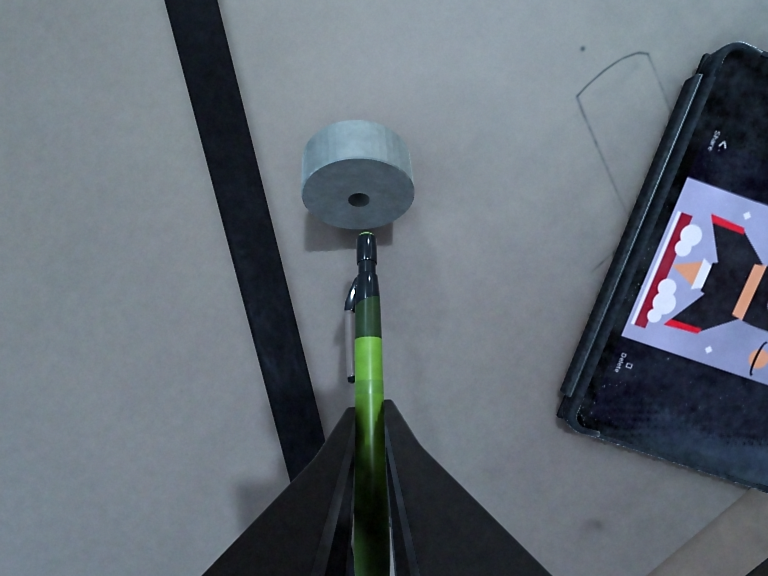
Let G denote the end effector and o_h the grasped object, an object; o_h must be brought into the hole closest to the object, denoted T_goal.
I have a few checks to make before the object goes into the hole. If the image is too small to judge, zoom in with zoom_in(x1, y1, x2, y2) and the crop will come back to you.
zoom_in(290, 150, 450, 310)
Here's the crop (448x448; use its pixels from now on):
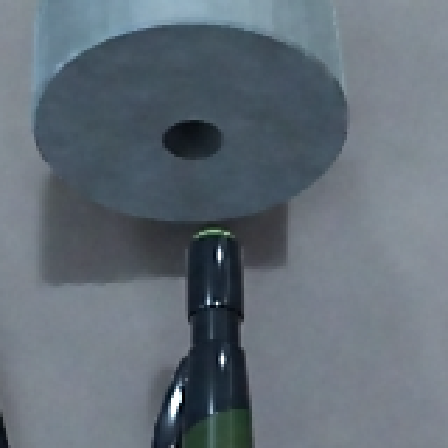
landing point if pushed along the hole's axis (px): [208, 147]
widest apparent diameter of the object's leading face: 46 px
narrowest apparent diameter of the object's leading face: 26 px
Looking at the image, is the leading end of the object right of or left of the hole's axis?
right
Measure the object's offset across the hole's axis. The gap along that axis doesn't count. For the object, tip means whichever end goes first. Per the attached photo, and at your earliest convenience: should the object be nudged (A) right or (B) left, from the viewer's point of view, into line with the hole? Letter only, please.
B
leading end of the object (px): [214, 240]
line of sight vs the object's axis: 55°
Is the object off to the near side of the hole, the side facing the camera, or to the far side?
far
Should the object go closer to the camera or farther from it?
Closer
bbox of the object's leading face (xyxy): [191, 226, 237, 253]
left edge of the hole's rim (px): [162, 141]
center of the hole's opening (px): [193, 140]
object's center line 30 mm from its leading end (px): [216, 396]
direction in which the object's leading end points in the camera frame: [-0.04, -0.91, 0.41]
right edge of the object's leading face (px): [237, 239]
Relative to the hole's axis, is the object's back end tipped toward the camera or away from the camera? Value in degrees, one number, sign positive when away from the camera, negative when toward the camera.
-4
